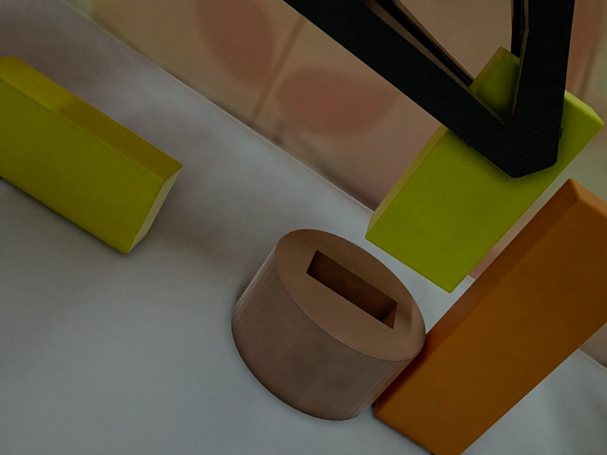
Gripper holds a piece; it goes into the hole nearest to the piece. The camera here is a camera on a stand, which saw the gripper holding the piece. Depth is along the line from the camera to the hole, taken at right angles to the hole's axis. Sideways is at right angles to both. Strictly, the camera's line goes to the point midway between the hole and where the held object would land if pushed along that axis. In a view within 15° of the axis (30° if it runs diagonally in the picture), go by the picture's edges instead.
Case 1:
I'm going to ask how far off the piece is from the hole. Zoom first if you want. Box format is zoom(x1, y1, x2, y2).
zoom(270, 140, 560, 430)
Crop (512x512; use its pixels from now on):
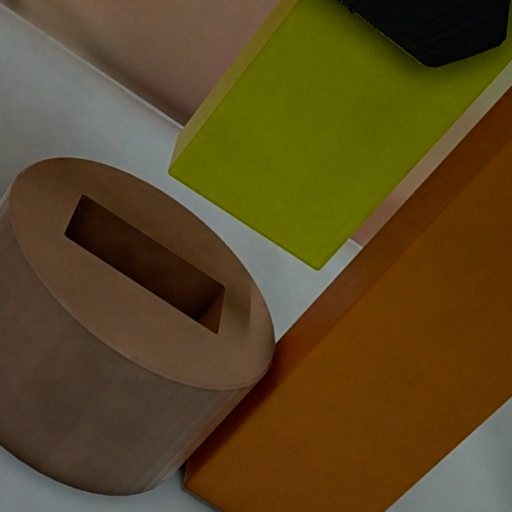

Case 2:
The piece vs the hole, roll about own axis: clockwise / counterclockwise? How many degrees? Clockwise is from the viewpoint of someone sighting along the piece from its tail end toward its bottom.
1° counterclockwise

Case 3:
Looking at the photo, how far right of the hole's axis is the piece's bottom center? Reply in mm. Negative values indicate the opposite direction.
6.4

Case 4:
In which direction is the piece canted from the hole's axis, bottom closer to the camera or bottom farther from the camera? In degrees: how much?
1° farther

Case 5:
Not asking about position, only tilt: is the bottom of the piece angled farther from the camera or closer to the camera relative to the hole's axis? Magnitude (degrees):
1° farther

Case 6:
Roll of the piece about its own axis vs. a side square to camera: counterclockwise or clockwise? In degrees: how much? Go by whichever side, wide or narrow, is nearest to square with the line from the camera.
14° counterclockwise

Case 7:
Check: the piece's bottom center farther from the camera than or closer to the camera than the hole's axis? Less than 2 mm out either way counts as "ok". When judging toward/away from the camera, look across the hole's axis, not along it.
farther

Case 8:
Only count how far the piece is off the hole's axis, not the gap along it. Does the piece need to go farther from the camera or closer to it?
Closer to the camera, by 3.6 mm.

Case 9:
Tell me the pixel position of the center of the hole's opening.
(147, 262)

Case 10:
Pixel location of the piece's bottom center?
(245, 203)

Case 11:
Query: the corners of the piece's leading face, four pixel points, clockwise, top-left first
(176, 136), (318, 229), (318, 273), (165, 174)

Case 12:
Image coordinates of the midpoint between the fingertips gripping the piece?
(450, 17)

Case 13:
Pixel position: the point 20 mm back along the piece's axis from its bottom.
(320, 112)

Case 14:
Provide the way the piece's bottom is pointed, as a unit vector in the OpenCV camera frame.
[-0.50, 0.73, 0.47]

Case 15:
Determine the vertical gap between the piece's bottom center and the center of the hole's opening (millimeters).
18.0

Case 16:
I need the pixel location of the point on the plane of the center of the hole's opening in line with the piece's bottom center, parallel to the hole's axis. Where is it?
(183, 277)
